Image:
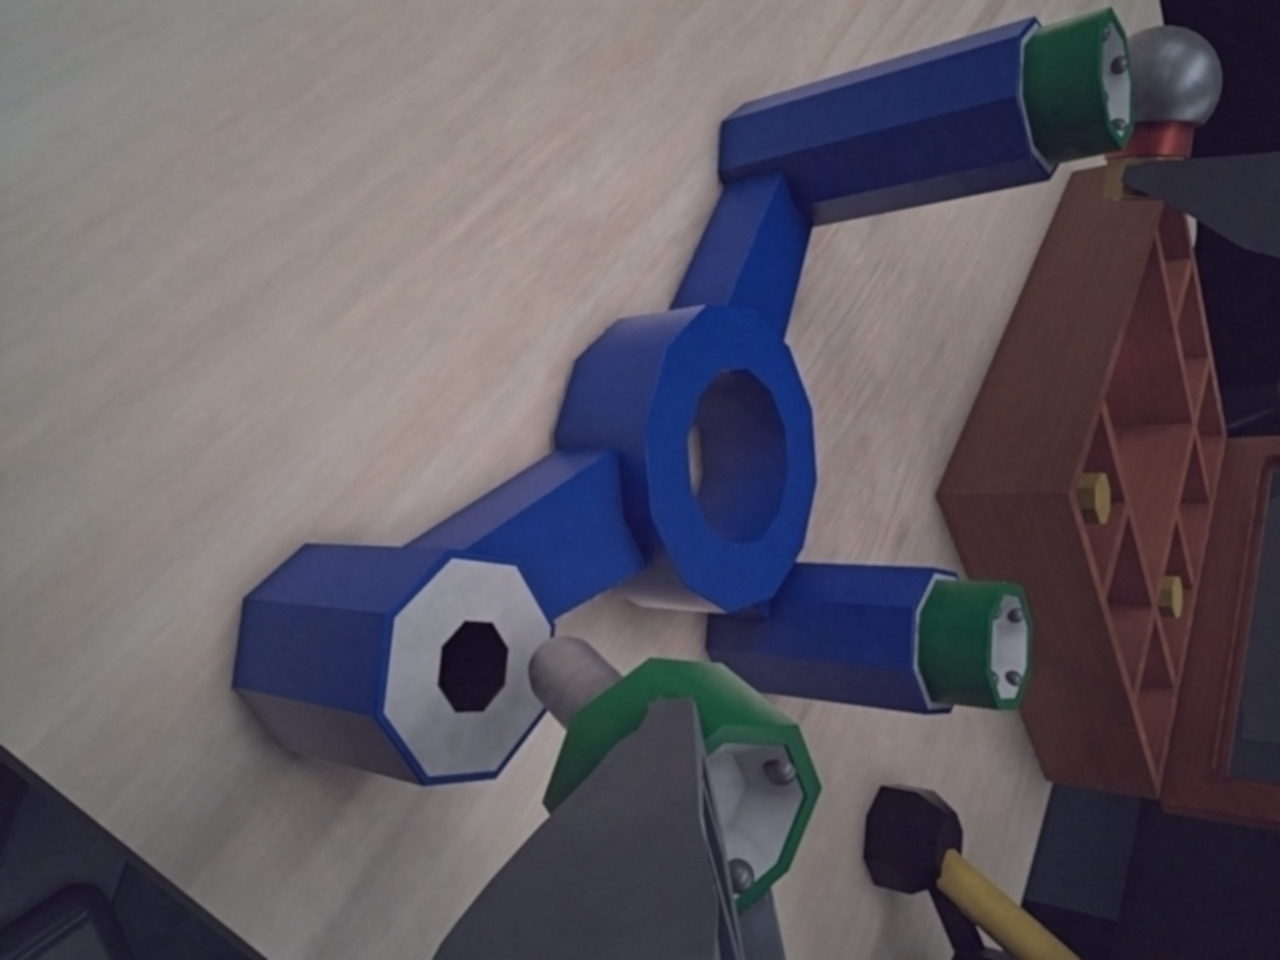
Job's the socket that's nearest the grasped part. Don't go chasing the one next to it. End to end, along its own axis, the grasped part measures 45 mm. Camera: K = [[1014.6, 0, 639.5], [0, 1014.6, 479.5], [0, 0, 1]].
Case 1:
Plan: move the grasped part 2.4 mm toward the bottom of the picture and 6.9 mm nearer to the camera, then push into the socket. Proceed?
Not yet. Swing the grasped part's rear end 23° toward the top of the picture and 12° further from the camera, pivoting on its leading end. Then make that move, and push it straight in.
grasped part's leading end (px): (555, 662)
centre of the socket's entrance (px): (474, 666)
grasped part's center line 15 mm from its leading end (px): (601, 710)
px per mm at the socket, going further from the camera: 4.7
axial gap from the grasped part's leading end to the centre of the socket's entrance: 10.8 mm
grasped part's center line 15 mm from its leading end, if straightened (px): (628, 672)
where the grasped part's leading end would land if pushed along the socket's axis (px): (507, 656)
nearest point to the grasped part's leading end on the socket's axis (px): (521, 673)
